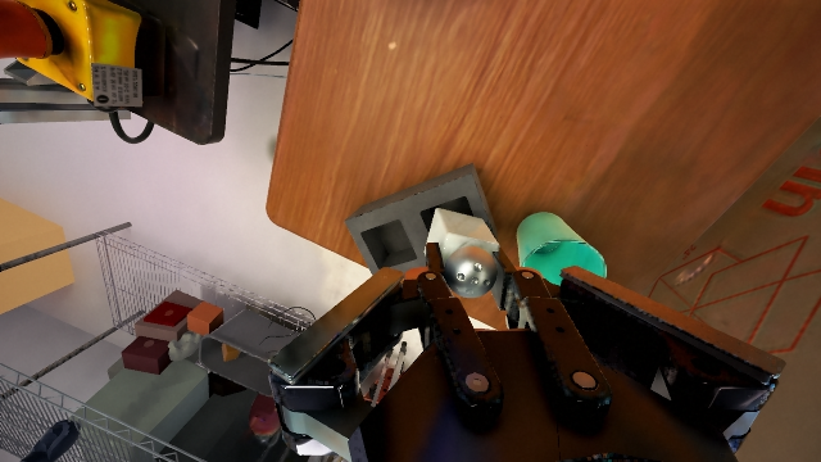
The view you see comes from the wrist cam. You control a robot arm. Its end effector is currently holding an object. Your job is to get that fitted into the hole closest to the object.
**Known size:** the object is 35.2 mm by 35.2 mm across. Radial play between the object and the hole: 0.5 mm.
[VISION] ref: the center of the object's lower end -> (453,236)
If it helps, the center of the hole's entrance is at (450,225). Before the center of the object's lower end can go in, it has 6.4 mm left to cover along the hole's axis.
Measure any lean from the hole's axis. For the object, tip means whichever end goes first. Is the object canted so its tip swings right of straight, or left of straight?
Left

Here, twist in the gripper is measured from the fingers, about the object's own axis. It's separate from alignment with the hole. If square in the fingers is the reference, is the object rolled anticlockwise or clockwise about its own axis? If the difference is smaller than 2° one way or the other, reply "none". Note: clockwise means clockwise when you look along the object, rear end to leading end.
Clockwise

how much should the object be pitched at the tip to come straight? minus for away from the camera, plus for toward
+11.0°

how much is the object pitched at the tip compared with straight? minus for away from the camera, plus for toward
-11.0°

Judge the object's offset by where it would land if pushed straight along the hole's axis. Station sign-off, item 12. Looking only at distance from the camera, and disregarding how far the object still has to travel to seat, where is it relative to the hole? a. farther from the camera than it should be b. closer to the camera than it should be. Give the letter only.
a

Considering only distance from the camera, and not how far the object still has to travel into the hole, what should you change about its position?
Move it closer to the camera

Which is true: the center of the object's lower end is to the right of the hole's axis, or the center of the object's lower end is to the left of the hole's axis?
Right

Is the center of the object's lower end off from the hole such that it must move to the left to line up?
Yes
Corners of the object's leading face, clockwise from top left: (435,206), (483,218), (469,264), (423,253)
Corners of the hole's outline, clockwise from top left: (419,211), (465,195), (482,240), (437,253)
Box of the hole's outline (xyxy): [419, 195, 482, 253]
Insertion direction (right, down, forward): [0.21, -0.39, 0.90]
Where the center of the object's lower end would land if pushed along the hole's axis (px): (453,232)
